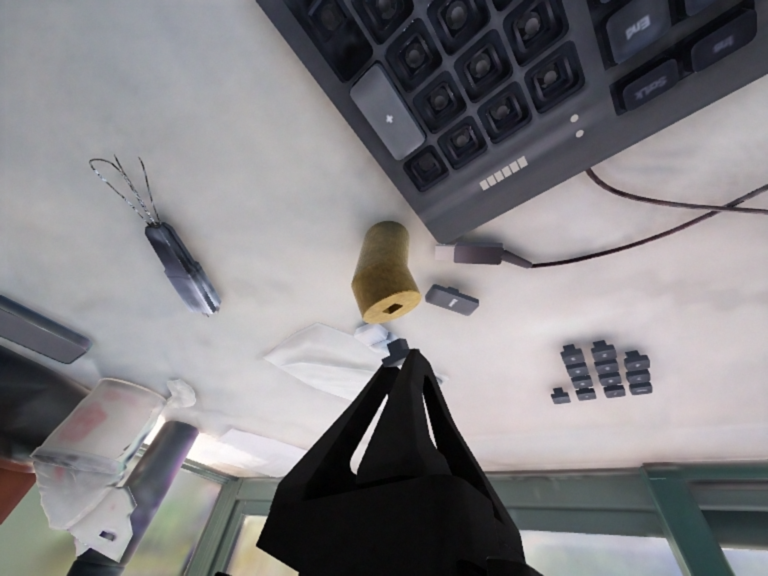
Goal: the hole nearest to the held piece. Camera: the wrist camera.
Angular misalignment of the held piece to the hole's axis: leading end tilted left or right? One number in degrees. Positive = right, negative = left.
+3
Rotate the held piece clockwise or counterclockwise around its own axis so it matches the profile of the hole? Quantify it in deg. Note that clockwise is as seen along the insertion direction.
Unclear from this view: somewhere between 17° clockwise and 13° counterclockwise. A closer look or another angle would help.
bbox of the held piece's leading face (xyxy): [385, 338, 406, 344]
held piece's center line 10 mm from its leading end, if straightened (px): x=403, y=358
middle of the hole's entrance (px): x=392, y=308
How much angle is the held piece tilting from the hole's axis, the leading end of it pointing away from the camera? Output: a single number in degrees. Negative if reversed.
-3
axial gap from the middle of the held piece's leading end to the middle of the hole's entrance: 15.9 mm
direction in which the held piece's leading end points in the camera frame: [-0.31, -0.87, 0.38]
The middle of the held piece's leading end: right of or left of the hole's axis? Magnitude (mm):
5.0 mm left
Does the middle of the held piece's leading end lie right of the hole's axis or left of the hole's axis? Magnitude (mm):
5.0 mm left
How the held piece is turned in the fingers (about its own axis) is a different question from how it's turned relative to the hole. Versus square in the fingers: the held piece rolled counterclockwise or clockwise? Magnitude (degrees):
Hard to tell from this view: probably between 14° clockwise and 16° counterclockwise. A closer look or another angle would help.
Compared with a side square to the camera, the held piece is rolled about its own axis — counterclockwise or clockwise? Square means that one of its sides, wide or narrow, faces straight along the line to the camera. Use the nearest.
counterclockwise
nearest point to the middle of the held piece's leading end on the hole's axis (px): x=403, y=334
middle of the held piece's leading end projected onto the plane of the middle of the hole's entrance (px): x=386, y=316
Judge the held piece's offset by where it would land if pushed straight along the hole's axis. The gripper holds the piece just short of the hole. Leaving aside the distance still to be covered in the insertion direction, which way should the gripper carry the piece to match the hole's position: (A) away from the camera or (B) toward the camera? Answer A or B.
B
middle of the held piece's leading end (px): x=396, y=341
